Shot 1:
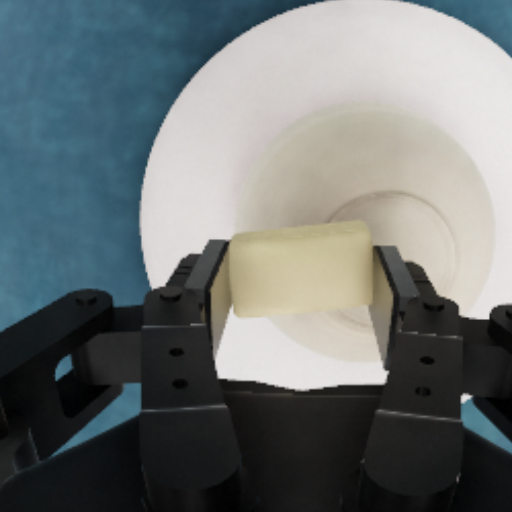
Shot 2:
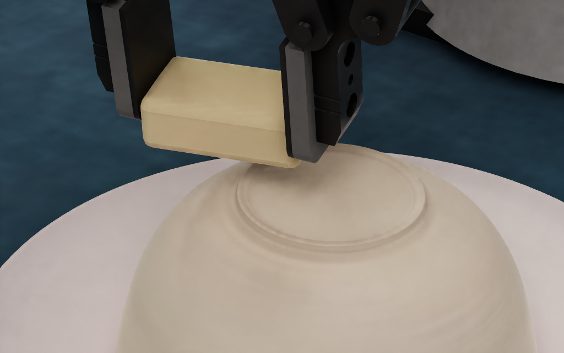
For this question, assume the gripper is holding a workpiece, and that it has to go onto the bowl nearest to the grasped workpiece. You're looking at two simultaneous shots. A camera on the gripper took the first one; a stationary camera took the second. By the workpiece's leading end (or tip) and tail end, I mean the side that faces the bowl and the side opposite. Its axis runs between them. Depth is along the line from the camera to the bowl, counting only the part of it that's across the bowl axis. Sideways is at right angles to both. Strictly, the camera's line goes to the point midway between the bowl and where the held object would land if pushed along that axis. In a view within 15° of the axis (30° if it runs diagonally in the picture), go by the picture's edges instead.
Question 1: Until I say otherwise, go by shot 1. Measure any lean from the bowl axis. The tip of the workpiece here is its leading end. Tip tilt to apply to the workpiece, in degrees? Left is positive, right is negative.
+2°

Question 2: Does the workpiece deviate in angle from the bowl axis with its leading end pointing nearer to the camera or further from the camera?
Nearer

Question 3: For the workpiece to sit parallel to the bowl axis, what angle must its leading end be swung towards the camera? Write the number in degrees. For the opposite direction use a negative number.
-4

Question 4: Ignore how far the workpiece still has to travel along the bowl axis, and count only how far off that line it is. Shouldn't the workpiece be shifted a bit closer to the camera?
No

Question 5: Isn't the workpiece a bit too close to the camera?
Yes

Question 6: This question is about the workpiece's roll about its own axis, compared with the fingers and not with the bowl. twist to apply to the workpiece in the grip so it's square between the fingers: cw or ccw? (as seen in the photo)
cw

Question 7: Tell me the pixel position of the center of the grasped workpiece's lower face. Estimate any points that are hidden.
(300, 261)

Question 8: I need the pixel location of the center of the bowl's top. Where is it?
(386, 263)

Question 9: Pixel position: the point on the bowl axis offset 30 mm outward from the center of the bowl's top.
(404, 291)

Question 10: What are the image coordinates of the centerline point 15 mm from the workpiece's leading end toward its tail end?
(300, 278)

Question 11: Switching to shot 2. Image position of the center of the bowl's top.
(330, 194)

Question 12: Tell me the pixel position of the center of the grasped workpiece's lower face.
(234, 135)

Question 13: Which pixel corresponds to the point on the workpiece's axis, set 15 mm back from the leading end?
(232, 88)

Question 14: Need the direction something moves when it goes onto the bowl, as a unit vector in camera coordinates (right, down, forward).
[-0.01, 0.84, 0.54]

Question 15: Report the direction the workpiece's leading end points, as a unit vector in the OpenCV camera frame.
[0.03, 0.81, 0.59]

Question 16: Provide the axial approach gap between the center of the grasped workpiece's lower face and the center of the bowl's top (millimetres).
8.6 mm

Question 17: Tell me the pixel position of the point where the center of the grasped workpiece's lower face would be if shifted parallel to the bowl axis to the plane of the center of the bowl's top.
(234, 163)

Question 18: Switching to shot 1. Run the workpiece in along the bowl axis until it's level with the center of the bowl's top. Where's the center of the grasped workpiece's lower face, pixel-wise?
(300, 254)

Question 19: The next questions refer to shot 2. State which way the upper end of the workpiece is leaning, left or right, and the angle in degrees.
Left, 2 degrees

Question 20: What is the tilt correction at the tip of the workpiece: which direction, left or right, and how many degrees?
Left, 2°
